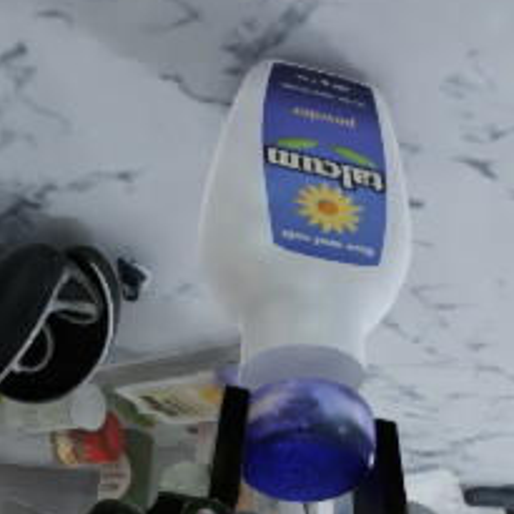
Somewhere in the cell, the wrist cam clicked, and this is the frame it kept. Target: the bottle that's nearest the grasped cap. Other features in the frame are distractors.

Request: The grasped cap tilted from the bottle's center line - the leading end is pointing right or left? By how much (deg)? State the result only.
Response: right, 1°

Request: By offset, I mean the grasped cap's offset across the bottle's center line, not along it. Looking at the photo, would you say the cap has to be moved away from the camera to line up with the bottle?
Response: No

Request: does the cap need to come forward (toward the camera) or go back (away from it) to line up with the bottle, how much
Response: forward, 7 mm

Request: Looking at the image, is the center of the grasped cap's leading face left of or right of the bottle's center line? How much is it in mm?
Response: right, 1 mm

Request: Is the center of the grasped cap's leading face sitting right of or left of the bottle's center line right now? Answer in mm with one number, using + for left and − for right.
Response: -1

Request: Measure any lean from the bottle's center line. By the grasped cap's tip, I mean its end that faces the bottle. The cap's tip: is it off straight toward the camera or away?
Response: Away, by 14°.

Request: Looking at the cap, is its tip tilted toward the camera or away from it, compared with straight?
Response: away

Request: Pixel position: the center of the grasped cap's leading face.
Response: (304, 423)

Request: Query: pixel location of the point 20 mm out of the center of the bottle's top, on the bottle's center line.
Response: (302, 443)

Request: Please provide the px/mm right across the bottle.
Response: 3.5

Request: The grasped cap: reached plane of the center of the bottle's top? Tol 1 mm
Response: no

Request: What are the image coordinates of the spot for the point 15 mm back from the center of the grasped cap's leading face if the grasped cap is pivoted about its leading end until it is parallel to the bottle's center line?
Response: (305, 472)

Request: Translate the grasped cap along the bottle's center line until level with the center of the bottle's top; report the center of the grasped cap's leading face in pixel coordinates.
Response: (304, 391)
